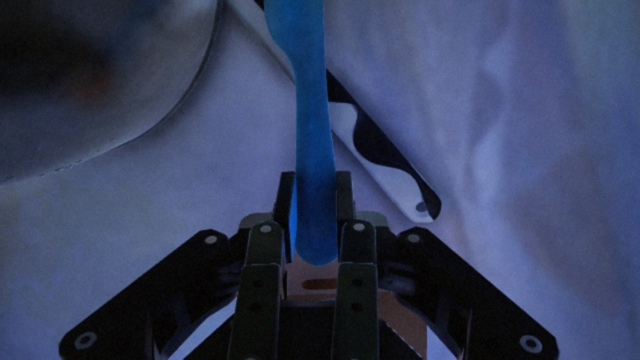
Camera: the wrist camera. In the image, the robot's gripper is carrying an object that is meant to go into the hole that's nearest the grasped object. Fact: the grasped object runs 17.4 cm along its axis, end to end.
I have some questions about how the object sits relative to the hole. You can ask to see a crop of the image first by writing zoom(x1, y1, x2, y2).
zoom(200, 110, 430, 340)
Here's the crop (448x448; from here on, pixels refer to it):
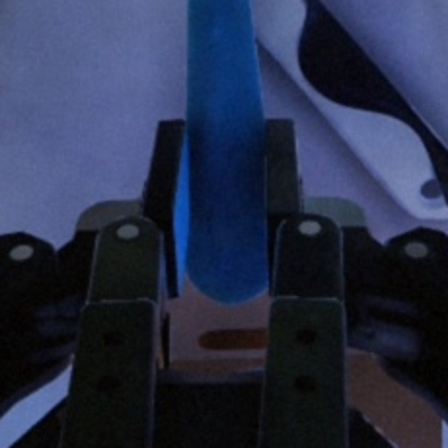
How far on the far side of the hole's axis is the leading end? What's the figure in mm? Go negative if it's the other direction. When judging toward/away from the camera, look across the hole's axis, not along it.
+0.6
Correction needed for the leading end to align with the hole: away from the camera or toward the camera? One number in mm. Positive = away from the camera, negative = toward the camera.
-0.6
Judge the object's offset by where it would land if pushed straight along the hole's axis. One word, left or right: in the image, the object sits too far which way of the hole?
left
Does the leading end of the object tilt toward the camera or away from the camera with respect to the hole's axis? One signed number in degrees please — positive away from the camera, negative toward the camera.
-2
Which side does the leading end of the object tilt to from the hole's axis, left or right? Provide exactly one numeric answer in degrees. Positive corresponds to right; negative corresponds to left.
-1
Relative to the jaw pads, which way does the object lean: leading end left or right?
right
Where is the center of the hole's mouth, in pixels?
(247, 338)
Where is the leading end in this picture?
(232, 304)
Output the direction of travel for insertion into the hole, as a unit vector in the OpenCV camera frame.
[0.06, 0.96, 0.27]
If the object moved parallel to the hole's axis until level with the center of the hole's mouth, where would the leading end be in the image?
(234, 338)
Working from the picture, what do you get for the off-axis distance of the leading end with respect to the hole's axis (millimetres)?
3.2
